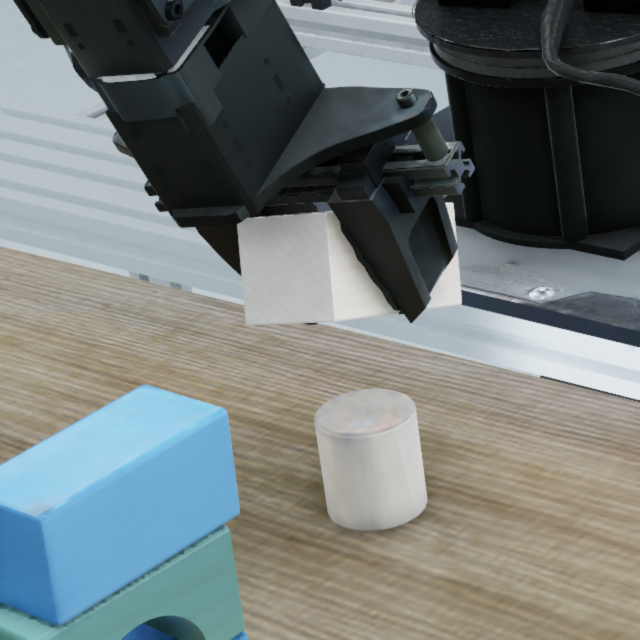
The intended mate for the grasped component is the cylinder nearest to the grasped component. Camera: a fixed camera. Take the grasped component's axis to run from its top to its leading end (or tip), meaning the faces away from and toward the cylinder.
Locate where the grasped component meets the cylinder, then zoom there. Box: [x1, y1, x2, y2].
[100, 150, 470, 520]
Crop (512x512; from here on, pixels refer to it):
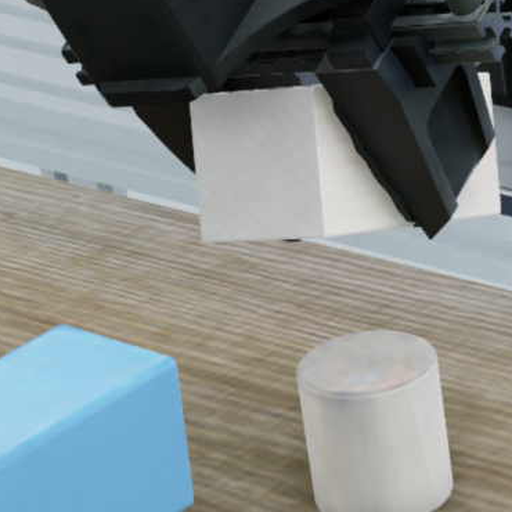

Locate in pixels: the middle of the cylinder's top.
[366, 361]

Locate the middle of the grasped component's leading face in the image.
[354, 228]

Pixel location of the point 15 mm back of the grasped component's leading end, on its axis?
[349, 153]

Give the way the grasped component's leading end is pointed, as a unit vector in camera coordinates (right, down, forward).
[0.07, 1.00, 0.05]

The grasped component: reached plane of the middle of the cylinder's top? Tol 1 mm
no

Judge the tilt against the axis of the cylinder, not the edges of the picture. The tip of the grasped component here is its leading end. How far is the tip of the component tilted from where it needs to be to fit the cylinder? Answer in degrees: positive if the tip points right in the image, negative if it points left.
-4°

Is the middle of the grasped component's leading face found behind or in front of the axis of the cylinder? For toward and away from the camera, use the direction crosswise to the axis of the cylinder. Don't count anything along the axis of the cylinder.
in front

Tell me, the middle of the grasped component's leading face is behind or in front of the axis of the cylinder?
in front

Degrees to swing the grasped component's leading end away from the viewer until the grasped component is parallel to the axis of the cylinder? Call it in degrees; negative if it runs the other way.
+22

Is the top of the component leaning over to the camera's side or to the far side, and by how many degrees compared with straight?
To the far side, 22 degrees.
